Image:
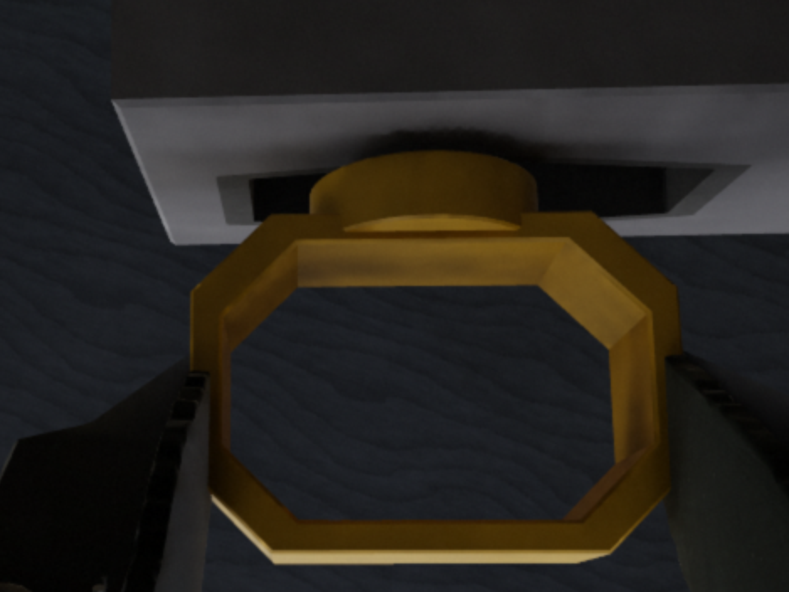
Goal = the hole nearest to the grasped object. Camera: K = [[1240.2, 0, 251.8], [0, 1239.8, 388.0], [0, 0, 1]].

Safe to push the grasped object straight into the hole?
Not yet. Swing the grasped object's tail end 4° farther from the camera, pivoting on its leading end. Shift the grasped object 5 mm right and 14 mm farther from the camera. Then slide it straight in.
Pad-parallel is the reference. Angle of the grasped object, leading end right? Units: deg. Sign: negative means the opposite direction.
-1
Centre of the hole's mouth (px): (469,197)
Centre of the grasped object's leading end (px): (421,192)
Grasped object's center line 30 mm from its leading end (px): (429,470)
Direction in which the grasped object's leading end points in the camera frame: [0.00, -0.98, 0.20]
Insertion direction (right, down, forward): [-0.01, -0.99, 0.13]
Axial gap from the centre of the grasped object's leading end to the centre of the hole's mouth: 3 mm
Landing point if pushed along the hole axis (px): (421,163)
